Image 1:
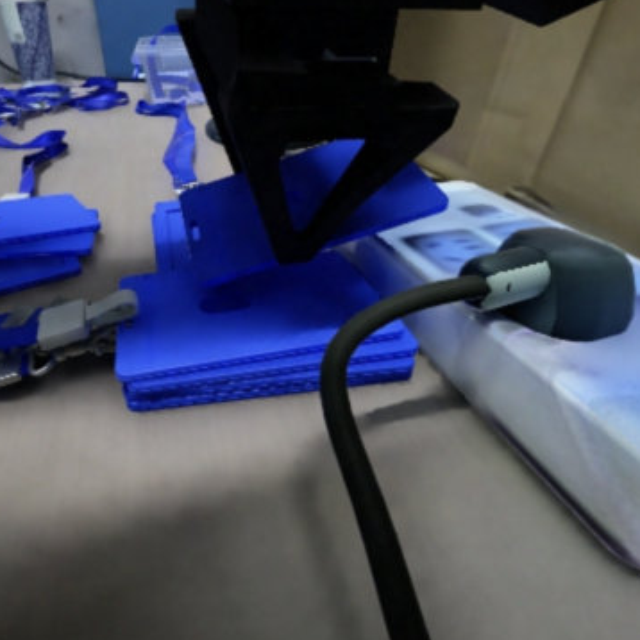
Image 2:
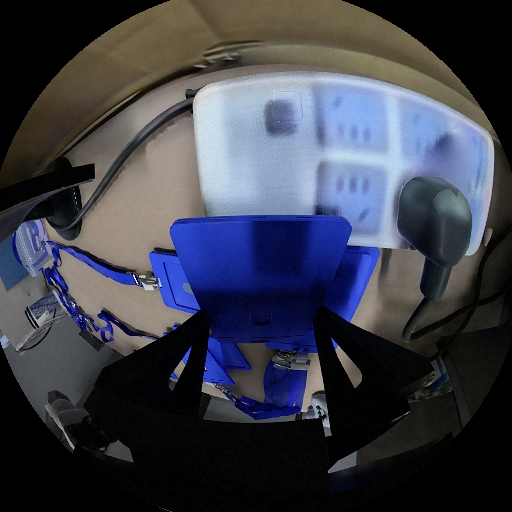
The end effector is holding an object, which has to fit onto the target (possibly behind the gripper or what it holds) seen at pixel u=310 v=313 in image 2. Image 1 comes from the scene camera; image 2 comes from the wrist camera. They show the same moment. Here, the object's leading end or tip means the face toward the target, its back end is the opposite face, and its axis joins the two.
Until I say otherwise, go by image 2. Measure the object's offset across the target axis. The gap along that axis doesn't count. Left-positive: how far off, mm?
32.5 mm

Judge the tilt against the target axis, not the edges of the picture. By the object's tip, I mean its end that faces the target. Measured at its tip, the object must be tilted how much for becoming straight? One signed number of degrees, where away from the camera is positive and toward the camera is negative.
+15°

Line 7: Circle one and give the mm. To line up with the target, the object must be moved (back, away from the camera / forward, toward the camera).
Back, away from the camera, 33.1 mm

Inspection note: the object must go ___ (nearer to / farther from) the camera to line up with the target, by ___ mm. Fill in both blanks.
Farther from, 33.1 mm

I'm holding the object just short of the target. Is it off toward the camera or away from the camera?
It's off toward the camera.

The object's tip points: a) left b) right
a

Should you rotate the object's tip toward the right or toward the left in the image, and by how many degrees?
Toward the right, 13°

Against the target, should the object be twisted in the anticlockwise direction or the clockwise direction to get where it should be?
anticlockwise
